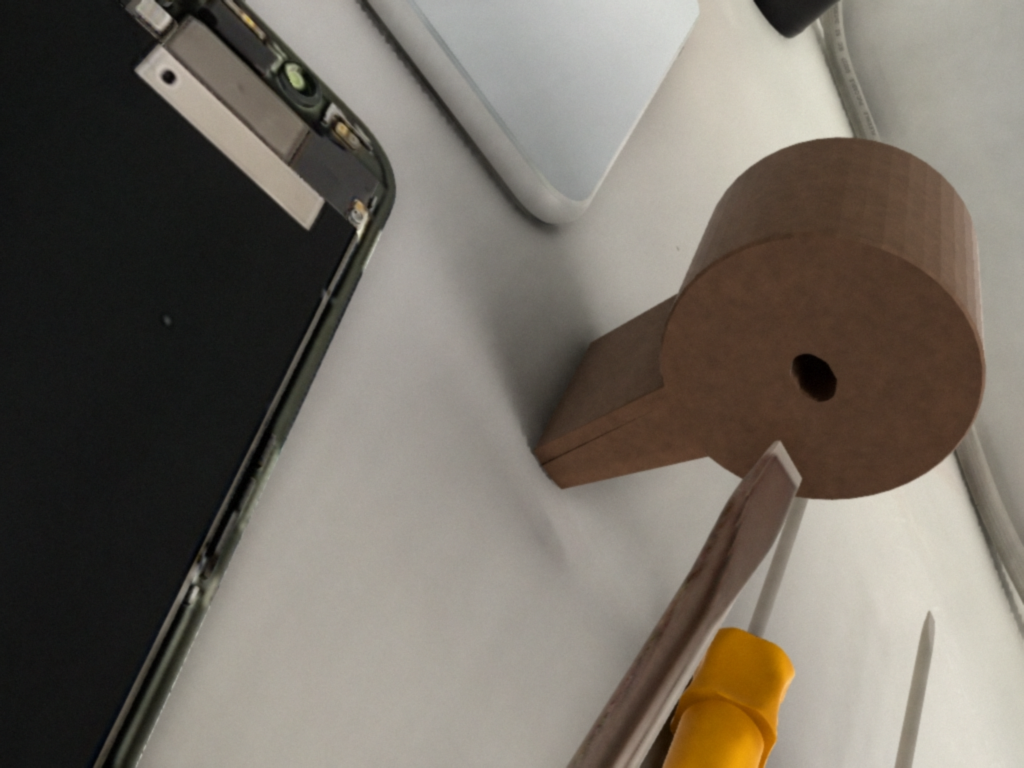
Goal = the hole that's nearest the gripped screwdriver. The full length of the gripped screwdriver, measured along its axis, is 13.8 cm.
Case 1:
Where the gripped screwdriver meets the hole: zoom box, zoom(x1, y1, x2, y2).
zoom(430, 230, 940, 740)
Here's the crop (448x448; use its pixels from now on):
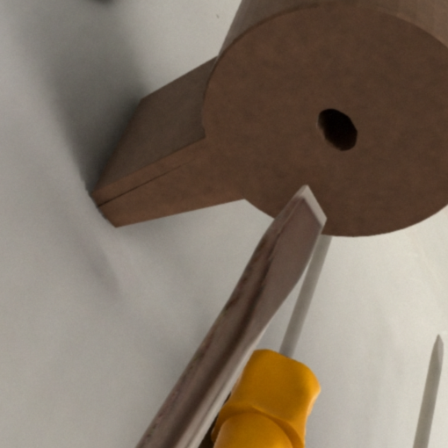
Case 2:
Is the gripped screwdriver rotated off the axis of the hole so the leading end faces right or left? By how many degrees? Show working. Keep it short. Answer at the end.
Leading end at [314, 202]
30 mm back along its center line: [212, 370]
If it were straight, that would be at [281, 369]
The difference has a component of 68.7 px left
At about 9.46 px/mm, that's 68.7 / 9.46 = 7.3 mm
Its tail end leans asin(7.3 / 30) = 14° that way, so its leading end points right
So: Right, 14°
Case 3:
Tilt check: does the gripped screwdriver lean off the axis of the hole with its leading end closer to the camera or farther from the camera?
Closer
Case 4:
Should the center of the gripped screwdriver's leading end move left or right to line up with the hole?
Right
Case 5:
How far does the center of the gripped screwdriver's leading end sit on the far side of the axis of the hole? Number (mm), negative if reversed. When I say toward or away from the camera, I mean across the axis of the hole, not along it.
-5.8
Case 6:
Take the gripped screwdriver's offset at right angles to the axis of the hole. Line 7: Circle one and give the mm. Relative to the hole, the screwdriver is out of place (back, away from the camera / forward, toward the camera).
Forward, toward the camera, 5.8 mm
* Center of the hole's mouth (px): [336, 130]
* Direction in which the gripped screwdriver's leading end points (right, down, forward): [0.54, -0.58, 0.61]
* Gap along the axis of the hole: 27.4 mm
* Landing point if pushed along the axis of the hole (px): [335, 97]
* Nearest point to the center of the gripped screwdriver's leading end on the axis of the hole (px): [316, 237]
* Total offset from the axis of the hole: 5.9 mm
